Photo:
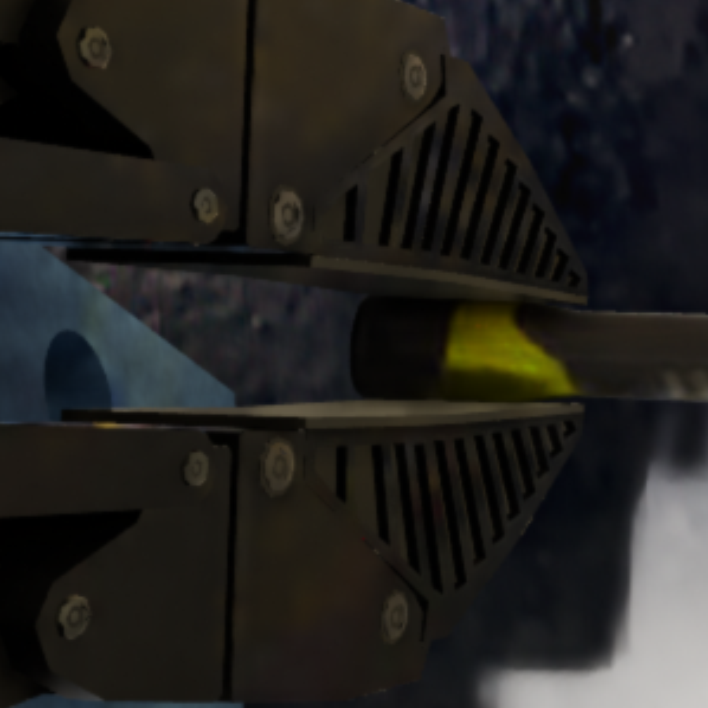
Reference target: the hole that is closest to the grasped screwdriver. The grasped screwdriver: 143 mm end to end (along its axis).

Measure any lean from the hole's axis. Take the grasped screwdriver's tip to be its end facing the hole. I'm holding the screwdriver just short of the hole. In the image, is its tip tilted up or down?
Up

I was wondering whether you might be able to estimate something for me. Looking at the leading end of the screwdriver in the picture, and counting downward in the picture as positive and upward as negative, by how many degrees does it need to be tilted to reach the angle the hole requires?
+12°

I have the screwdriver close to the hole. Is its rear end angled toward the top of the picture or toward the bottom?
Bottom
